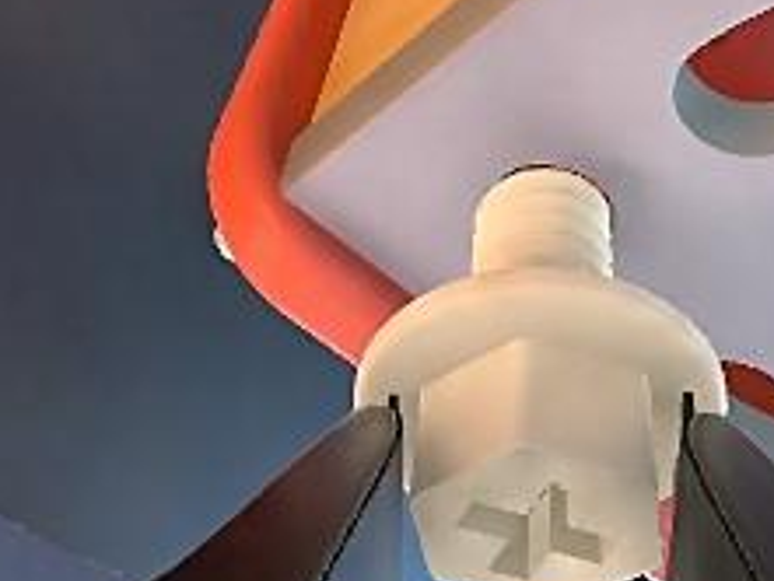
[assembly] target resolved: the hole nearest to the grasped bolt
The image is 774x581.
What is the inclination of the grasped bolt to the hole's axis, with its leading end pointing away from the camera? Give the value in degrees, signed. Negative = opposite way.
+5

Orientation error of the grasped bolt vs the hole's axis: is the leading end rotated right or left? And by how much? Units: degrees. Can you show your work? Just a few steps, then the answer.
Leading end at (546, 205)
30 mm back along its center line: (544, 443)
If it were straight, that would be at (478, 447)
The difference has a component of 62.1 px right
At about 11.58 px/mm, that's 62.1 / 11.58 = 5.4 mm
Its rear end leans asin(5.4 / 30) = 10° that way, so its leading end points left
Answer: Left, 10 degrees

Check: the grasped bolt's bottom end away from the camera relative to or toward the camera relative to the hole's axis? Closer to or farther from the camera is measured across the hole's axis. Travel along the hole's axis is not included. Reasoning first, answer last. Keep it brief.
Leading end at (546, 205), hole at (552, 215)
Gap along the axis ≈ 5.5 mm
Pushed straight in, it lands at (556, 171)
Its miss has a component of 43.8 px toward the camera
Scale that way ≈ 6.23 px/mm
Offset = 43.8 / 6.23 = 7.0 mm
Answer: Toward
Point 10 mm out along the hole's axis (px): (534, 280)
